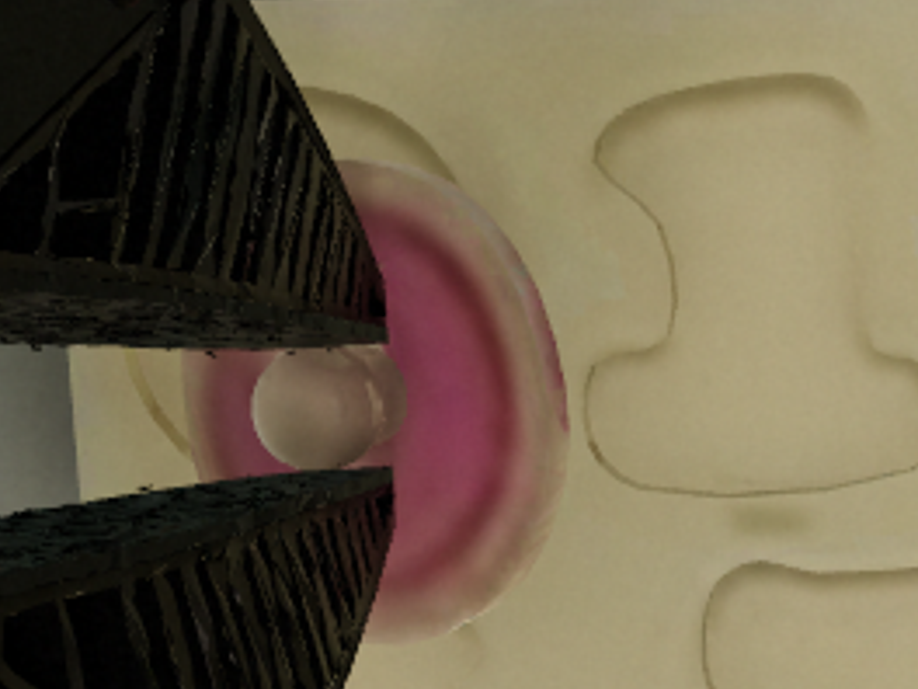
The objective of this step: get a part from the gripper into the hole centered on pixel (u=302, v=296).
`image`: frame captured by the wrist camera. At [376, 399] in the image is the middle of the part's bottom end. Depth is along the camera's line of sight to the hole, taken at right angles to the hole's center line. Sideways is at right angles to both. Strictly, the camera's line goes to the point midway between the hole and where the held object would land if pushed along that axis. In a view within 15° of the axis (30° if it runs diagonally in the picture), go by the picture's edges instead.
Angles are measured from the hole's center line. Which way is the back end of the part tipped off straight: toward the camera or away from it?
The back end is tipped away from the camera.

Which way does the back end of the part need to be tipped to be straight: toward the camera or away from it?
The back end needs to be tipped toward the camera.

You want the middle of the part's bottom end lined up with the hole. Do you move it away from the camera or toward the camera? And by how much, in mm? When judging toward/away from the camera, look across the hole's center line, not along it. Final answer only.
away, 15.8 mm

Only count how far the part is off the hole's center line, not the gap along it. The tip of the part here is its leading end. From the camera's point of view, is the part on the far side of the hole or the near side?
The near side

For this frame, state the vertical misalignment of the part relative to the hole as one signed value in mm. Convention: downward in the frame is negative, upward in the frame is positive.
-12.2 mm

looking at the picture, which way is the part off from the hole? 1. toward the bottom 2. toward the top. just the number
1

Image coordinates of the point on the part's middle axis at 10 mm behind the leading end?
[304, 418]

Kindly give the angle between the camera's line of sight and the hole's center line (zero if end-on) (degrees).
20°

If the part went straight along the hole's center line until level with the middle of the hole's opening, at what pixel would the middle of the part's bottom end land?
[482, 351]

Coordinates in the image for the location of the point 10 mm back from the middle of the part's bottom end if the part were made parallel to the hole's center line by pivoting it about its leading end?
[339, 416]

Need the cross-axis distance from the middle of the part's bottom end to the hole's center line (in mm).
19.9 mm
